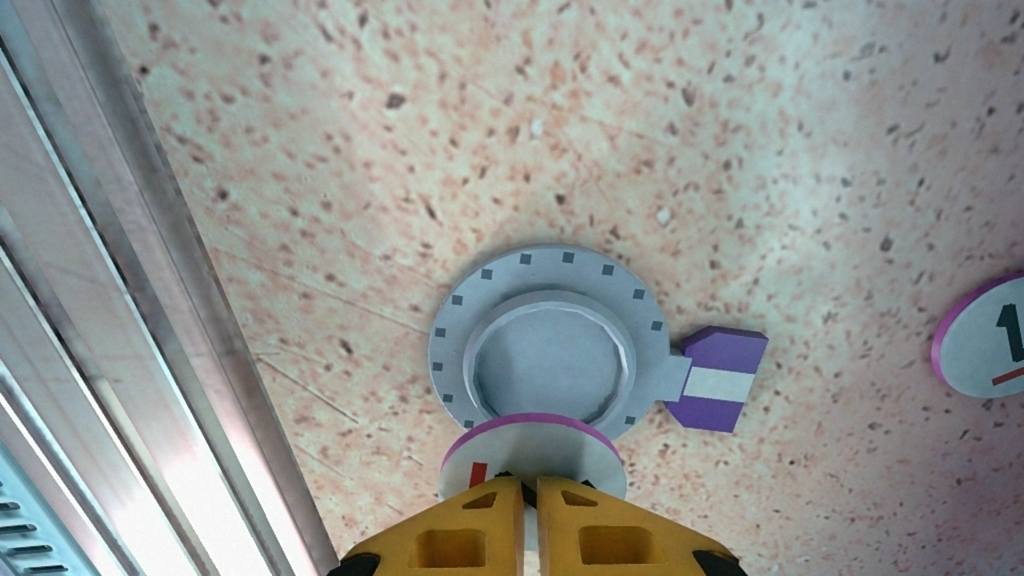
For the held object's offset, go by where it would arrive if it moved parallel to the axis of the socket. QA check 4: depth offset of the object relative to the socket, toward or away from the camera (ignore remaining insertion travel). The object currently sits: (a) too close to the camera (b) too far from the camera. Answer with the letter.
b
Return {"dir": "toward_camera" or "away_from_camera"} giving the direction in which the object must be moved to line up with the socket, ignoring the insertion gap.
{"dir": "toward_camera"}
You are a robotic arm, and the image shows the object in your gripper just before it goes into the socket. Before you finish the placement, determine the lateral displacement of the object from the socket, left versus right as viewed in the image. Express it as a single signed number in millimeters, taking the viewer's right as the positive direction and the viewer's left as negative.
-6.5 mm
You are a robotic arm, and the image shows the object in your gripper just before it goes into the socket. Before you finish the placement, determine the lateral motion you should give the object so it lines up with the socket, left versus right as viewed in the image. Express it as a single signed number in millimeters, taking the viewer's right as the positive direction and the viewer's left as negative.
+6.5 mm
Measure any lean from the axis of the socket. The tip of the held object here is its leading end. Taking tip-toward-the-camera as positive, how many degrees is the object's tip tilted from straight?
6.0 degrees
